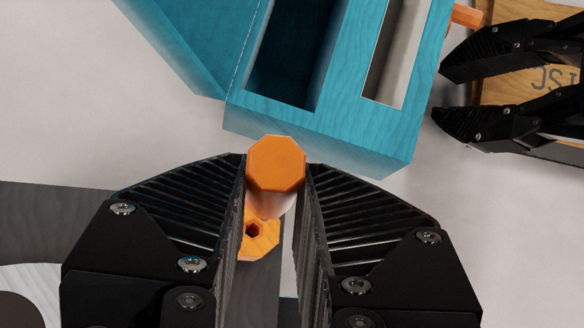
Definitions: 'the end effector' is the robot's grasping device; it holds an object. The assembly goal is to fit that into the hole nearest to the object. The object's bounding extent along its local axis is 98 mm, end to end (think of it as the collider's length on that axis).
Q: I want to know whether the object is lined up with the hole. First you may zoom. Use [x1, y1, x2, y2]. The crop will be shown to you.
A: [230, 160, 330, 260]
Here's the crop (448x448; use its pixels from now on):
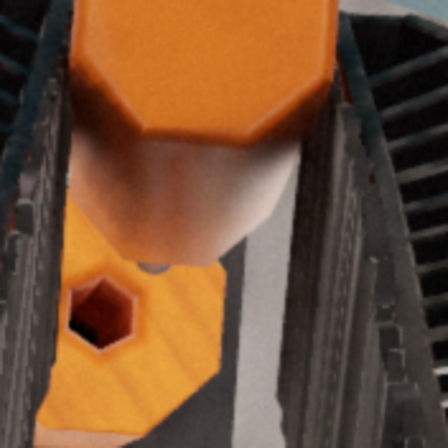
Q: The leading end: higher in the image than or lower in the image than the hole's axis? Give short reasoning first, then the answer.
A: Leading end at (154, 256), hole at (103, 310)
Gap along the axis ≈ 17.8 mm
Pushed straight in, it lands at (135, 275)
Its miss has a component of 35.1 px toward the top of the picture
Scale that way ≈ 10.93 px/mm
Offset = 35.1 / 10.93 = 3.2 mm
Final answer: higher
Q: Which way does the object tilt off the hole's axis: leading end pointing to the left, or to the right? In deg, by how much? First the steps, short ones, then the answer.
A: Leading end at (154, 256)
50 mm back along its center line: (174, 161)
If it were straight, that would be at (224, 183)
The difference has a component of 49.4 px to the left
At about 14.43 px/mm, that's 49.4 / 14.43 = 3.4 mm
Its tail end leans asin(3.4 / 50) = 4° that way, so its leading end points to the right
Final answer: right, 4°
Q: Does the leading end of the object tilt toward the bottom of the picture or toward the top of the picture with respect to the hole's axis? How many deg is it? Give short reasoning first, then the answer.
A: Leading end at (154, 256)
50 mm back along its center line: (174, 161)
If it were straight, that would be at (224, 183)
The difference has a component of 21.2 px toward the top of the picture
At about 14.41 px/mm, that's 21.2 / 14.41 = 1.5 mm
Its tail end leans asin(1.5 / 50) = 2° that way, so its leading end points toward the bottom of the picture
Final answer: down, 2°
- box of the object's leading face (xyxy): [133, 236, 174, 276]
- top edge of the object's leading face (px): (154, 235)
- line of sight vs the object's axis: 8°
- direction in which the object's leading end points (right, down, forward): [-0.07, 0.21, 0.97]
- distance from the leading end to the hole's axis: 4.3 mm
